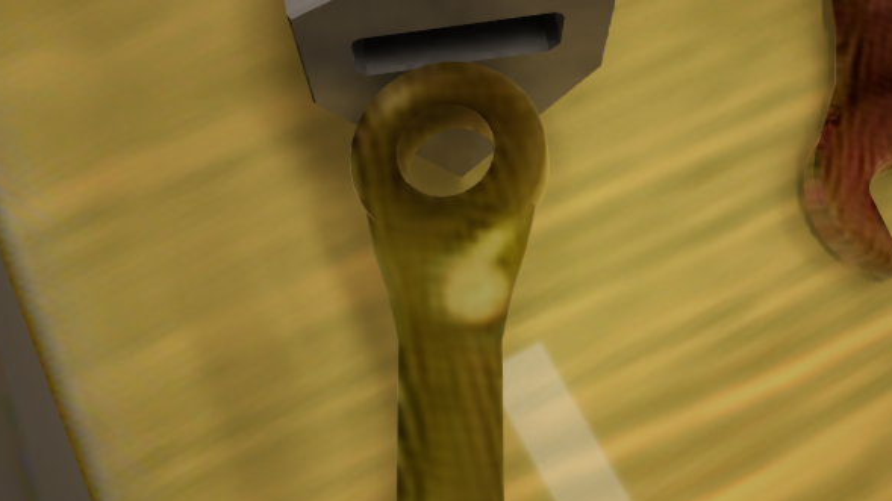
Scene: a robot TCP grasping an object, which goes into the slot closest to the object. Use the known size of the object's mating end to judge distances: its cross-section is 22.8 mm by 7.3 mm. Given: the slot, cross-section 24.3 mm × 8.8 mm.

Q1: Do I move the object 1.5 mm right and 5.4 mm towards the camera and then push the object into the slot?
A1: Not yet. Swing the object's rear end 8° right, pivoting on its leading end. Turn it 9° clockwise, as seen from its rear end. Then make that move, and guide it straight in.
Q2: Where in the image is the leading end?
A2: (449, 71)
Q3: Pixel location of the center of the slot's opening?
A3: (458, 44)
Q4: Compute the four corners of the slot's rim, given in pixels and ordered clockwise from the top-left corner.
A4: (349, 40), (565, 10), (559, 49), (357, 77)
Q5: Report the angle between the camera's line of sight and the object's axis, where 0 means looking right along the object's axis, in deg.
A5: 63°
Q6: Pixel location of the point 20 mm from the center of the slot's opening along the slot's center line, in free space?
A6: (485, 205)
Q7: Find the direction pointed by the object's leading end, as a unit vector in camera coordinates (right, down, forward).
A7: [-0.01, -0.96, 0.29]
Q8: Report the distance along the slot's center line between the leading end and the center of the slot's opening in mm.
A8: 0.3 mm
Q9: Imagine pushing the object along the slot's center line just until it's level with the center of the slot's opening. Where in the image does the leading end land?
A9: (449, 69)
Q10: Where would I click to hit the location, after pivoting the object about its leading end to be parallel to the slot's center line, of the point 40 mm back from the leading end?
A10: (503, 398)
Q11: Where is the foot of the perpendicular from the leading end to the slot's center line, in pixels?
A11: (458, 47)
